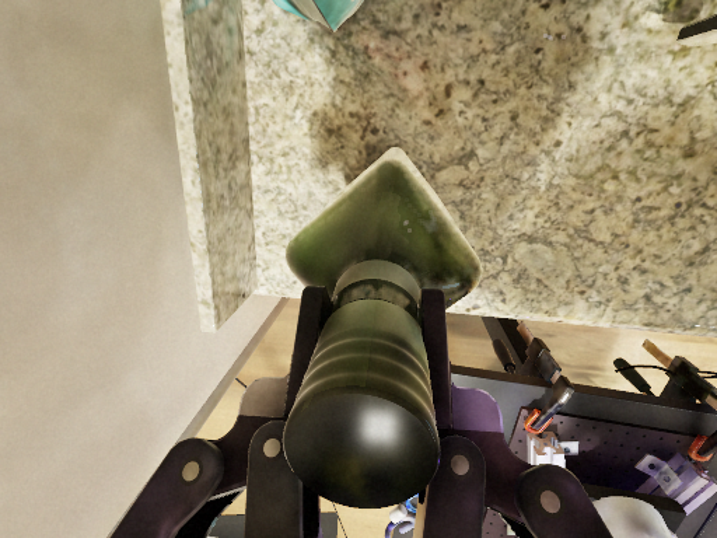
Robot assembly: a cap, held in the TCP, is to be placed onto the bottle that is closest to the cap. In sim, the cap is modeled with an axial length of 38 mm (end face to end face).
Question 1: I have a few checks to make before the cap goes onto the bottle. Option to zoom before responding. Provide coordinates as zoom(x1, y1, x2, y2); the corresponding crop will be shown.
zoom(230, 230, 500, 500)
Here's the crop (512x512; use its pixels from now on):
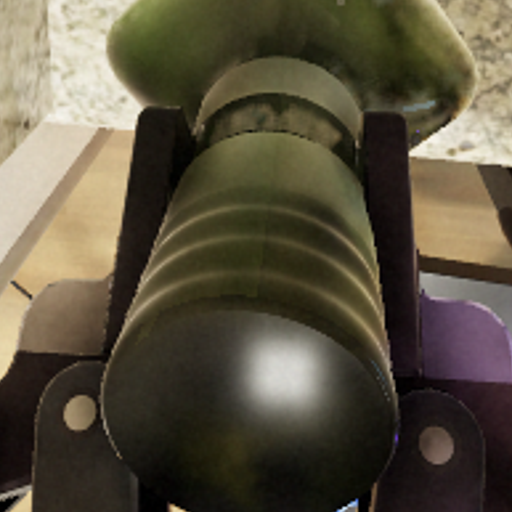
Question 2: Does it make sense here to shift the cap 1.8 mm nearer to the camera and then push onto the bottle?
Yes. It's already straight, so go ahead.
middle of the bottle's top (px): (269, 209)
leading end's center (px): (269, 221)
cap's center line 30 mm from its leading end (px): (252, 368)
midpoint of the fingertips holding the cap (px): (273, 131)
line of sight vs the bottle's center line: 32 degrees
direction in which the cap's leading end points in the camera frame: [0.10, -0.34, 0.94]
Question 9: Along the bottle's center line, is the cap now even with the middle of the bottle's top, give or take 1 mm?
yes
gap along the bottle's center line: 0.7 mm
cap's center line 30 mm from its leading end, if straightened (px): (250, 370)
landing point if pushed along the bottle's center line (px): (270, 218)
